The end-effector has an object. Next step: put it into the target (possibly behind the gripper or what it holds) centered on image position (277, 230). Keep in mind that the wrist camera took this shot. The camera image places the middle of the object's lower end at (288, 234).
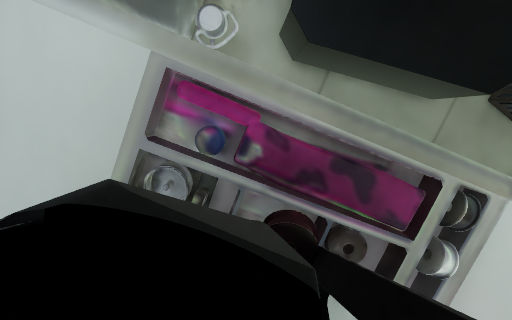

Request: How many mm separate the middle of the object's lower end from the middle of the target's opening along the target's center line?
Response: 30.7 mm
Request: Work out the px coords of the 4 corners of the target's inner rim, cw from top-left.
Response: (246, 188), (330, 219), (306, 270), (224, 242)
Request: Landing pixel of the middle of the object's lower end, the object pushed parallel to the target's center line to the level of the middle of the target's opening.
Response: (277, 204)
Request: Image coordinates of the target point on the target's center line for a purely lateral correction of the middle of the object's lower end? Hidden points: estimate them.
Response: (287, 268)
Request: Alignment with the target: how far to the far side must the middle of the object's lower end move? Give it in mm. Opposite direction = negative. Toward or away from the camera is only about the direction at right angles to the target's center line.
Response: 12.9
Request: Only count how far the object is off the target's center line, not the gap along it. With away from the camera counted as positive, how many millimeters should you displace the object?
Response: 12.9 mm
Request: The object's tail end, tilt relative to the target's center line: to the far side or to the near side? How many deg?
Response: far side, 6.9 deg
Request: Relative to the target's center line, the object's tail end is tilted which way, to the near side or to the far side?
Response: far side
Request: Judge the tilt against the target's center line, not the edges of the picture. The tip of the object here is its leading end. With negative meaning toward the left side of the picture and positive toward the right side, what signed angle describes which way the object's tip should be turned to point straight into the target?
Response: -15.0°
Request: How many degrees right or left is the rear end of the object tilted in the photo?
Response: 15.0° left.
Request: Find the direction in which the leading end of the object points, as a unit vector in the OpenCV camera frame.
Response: [0.17, -0.35, 0.92]
